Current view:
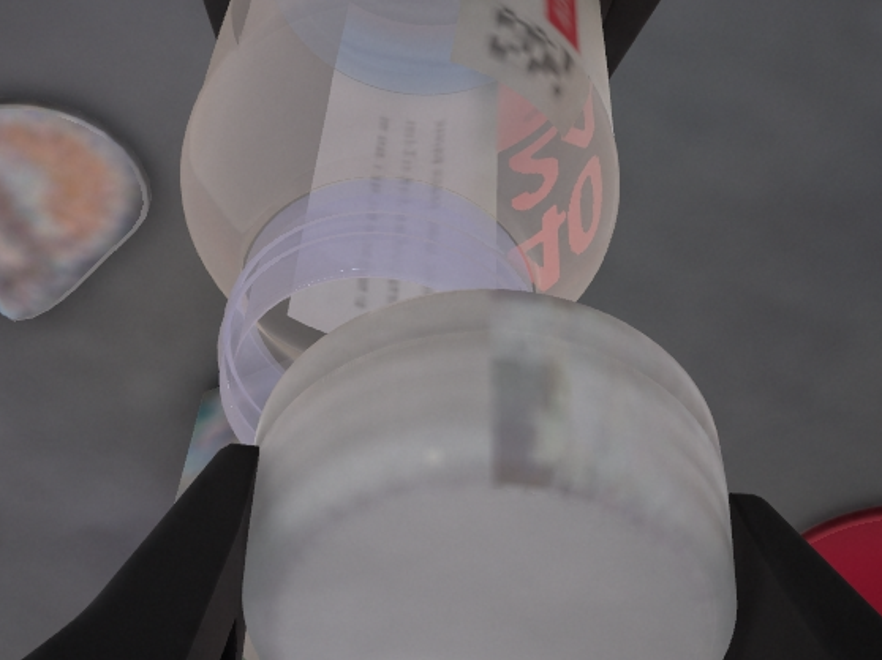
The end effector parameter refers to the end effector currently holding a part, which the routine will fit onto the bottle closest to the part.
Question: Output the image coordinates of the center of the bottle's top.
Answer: x=375, y=399
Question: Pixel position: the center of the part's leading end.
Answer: x=483, y=466
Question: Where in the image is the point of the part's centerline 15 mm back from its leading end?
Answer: x=485, y=589
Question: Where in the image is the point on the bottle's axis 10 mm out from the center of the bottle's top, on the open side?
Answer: x=369, y=461
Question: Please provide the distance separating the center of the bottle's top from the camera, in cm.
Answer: 16.0 cm
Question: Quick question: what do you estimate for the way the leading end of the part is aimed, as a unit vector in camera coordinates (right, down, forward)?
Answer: [0.07, -0.60, 0.79]
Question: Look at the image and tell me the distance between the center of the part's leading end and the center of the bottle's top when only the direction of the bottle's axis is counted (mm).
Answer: 23
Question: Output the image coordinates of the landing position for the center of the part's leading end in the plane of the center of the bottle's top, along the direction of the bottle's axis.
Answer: x=486, y=312
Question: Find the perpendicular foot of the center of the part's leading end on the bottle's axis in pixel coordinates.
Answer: x=358, y=554
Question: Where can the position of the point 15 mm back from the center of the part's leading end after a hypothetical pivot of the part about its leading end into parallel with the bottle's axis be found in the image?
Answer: x=481, y=589
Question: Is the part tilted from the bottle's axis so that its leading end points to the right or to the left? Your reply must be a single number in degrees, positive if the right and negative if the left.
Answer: -1
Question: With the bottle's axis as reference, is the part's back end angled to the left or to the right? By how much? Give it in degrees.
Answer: 1° right
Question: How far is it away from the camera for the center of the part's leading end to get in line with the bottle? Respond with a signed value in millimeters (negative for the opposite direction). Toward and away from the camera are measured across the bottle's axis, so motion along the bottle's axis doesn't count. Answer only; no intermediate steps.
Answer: +13
